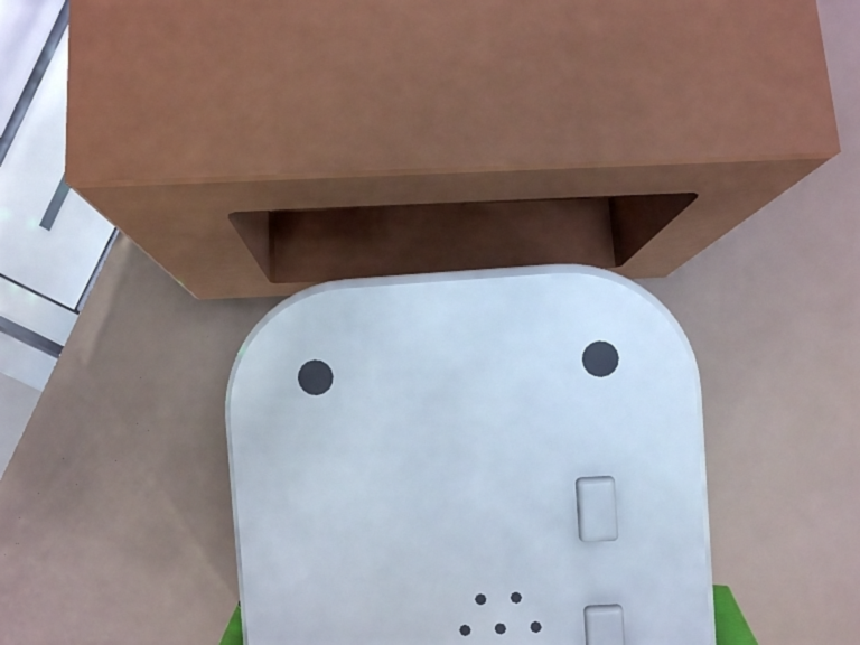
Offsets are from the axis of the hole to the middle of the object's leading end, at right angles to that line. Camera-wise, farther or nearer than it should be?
Nearer
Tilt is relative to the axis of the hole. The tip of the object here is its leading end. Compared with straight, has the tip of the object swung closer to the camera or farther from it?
closer
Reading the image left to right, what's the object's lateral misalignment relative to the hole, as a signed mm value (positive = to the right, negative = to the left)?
-1 mm
